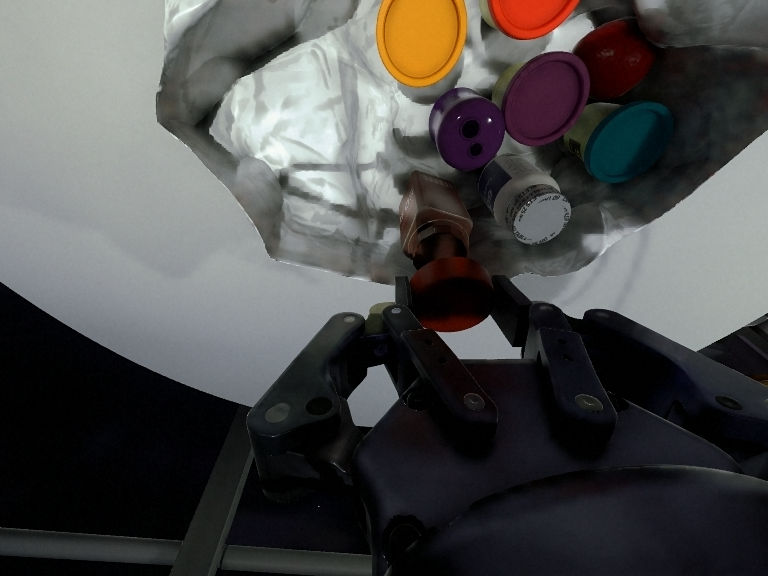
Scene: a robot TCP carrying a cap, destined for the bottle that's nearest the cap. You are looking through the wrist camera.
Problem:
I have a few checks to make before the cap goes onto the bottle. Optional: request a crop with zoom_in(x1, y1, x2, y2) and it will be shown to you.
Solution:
zoom_in(370, 170, 540, 340)
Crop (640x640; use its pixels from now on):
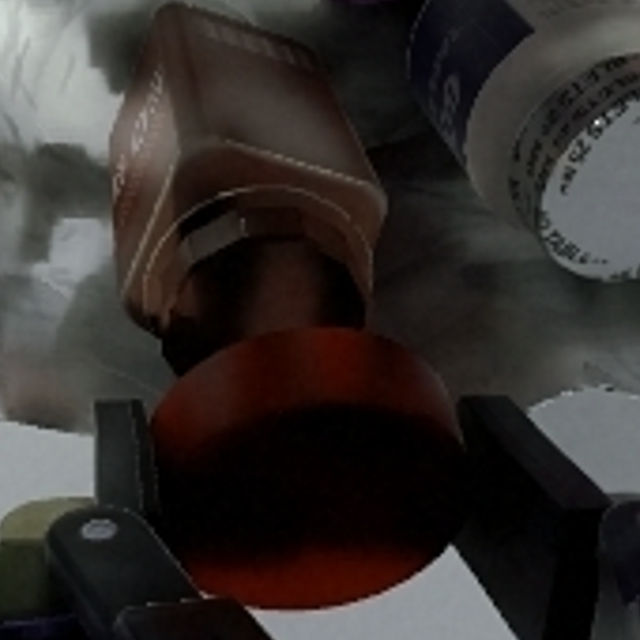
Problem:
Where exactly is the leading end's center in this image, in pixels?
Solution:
(295, 444)
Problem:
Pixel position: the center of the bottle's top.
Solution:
(266, 329)
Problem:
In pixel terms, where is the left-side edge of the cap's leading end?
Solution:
(148, 477)
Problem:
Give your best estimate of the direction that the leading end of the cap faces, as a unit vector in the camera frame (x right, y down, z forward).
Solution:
[0.01, -0.69, 0.72]
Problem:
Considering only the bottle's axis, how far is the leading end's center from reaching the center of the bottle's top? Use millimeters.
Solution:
41.7 mm
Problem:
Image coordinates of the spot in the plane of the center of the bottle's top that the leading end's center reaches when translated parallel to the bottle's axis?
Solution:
(257, 294)
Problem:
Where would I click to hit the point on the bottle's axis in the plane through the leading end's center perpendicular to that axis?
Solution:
(305, 482)
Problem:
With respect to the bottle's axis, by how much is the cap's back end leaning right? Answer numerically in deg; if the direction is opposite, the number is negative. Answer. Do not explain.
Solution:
-2
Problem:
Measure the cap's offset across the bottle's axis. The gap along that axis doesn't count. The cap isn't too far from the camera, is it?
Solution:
No, it isn't.
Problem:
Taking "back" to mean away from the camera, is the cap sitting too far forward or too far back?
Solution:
too far forward
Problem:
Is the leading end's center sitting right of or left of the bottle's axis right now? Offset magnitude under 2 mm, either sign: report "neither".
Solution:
neither
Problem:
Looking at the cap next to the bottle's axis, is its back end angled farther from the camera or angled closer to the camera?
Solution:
Farther
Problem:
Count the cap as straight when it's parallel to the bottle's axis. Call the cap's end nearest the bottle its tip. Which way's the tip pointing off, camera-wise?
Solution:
Toward the camera.
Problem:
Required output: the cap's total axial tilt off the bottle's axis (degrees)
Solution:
5°
